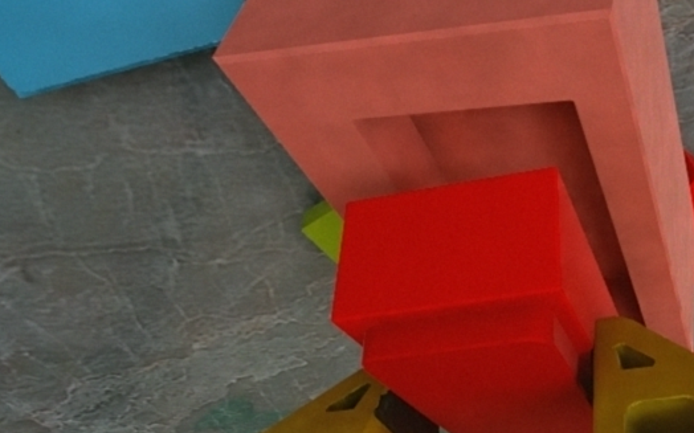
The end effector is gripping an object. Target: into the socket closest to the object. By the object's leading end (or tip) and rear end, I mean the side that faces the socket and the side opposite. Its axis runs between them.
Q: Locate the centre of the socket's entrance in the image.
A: [523, 242]
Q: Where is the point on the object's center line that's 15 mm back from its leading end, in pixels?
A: [514, 364]
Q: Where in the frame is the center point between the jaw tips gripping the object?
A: [510, 317]
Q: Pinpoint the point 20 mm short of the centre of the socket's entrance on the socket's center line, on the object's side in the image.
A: [503, 334]
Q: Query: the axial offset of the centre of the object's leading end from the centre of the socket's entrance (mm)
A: 12
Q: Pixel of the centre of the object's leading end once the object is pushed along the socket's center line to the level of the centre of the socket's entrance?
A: [525, 231]
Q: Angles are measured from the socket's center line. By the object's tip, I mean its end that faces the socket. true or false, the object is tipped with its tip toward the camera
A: true
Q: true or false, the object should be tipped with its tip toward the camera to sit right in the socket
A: false
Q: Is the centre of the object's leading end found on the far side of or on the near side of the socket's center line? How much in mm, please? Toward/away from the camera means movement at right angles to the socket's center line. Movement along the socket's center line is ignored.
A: 4 mm to the near side
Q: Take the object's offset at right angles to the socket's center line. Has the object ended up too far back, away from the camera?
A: No
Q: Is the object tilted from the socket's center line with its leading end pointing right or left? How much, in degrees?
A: 10.4 degrees left
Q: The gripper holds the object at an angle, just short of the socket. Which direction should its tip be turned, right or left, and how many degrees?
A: Right, 10.4 degrees
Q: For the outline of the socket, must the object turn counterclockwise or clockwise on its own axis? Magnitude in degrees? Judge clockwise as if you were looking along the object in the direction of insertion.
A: 1.1 degrees counterclockwise
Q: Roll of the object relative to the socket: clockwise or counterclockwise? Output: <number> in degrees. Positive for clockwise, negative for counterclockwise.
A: 1.1
